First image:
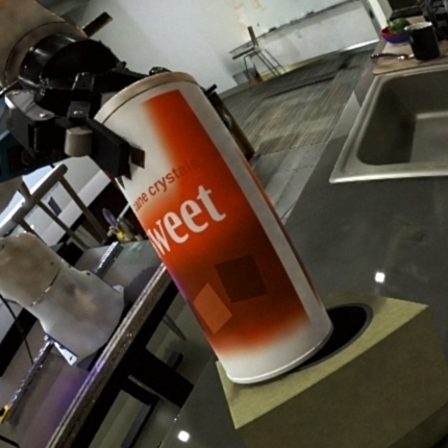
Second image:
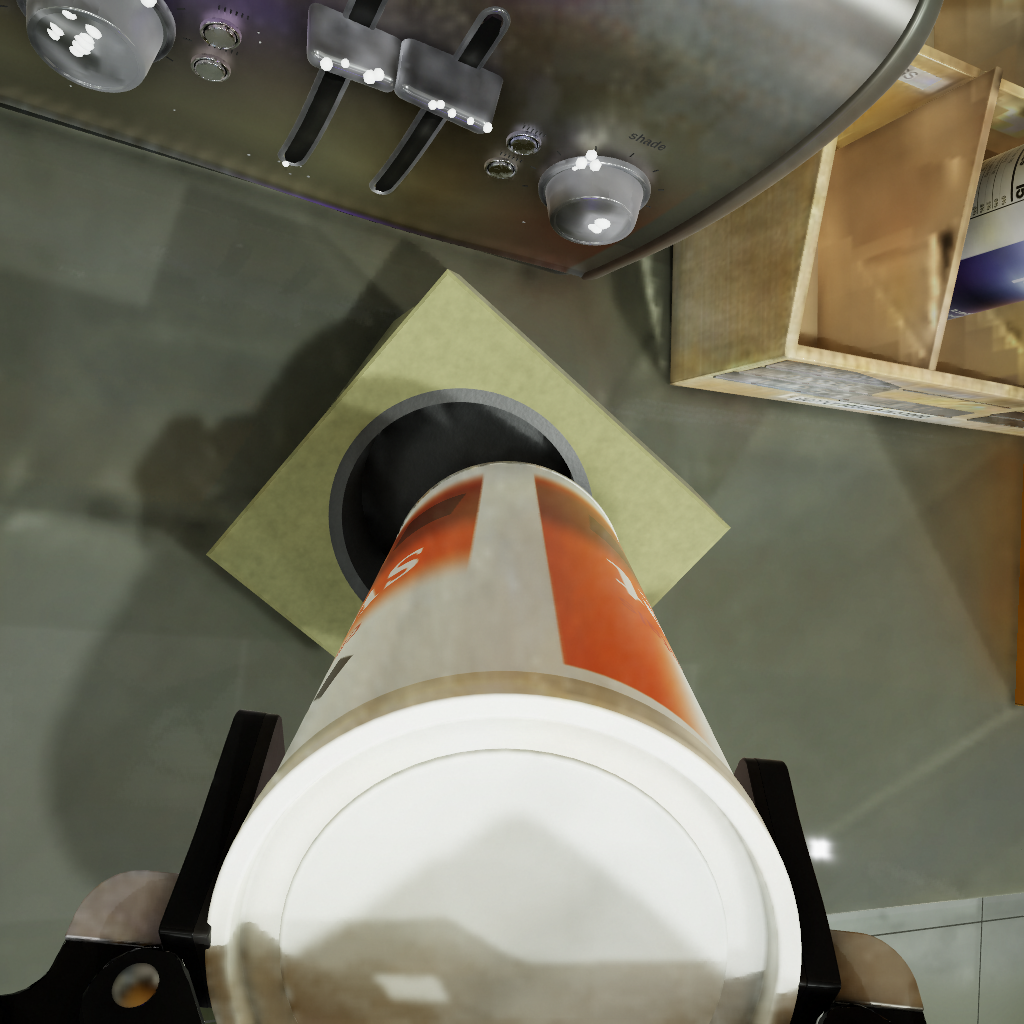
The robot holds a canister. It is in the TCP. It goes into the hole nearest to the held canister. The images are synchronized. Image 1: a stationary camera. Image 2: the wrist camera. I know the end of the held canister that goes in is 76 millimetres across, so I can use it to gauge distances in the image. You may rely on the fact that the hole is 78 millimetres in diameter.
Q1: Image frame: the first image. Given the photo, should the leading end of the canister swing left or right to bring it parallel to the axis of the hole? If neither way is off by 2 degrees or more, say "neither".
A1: neither

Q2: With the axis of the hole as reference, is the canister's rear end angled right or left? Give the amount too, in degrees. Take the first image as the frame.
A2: right, 1 degree
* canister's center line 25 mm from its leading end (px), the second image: (506, 599)
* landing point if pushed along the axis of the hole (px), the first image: (281, 352)
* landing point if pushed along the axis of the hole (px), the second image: (507, 572)
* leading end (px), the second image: (507, 575)
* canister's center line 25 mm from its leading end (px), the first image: (262, 315)
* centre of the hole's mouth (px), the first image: (312, 336)
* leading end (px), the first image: (279, 348)

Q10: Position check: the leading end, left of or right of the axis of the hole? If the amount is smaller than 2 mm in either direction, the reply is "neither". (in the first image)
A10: left

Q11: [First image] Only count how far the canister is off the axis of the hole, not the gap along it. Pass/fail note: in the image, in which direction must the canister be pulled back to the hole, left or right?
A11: Right
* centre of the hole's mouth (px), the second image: (461, 521)
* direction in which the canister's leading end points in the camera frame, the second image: [0.00, -0.22, 0.98]

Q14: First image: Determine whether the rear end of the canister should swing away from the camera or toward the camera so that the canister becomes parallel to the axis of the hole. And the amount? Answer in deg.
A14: away, 1 degree
